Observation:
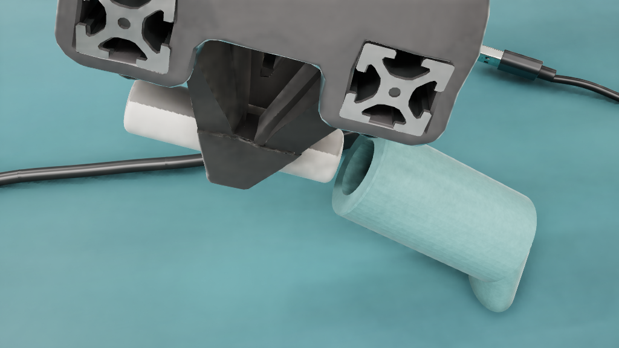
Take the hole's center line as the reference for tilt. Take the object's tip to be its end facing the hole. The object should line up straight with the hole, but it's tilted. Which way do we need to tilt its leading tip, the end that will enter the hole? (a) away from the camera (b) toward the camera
a
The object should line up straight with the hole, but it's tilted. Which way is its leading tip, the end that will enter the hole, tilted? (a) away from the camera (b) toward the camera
b
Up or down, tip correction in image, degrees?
Down 11°
